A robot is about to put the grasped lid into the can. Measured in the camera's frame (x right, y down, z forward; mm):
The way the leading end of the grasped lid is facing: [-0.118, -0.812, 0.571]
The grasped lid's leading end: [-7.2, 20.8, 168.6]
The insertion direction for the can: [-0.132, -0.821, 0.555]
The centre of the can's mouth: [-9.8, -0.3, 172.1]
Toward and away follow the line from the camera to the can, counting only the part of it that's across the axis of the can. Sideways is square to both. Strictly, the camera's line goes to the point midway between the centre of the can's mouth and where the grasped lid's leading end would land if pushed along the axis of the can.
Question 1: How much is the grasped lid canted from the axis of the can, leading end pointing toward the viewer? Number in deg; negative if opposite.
-1.1
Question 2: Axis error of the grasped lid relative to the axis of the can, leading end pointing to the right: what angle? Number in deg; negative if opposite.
+0.8
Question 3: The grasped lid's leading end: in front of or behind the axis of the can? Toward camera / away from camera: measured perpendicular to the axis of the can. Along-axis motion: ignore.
behind
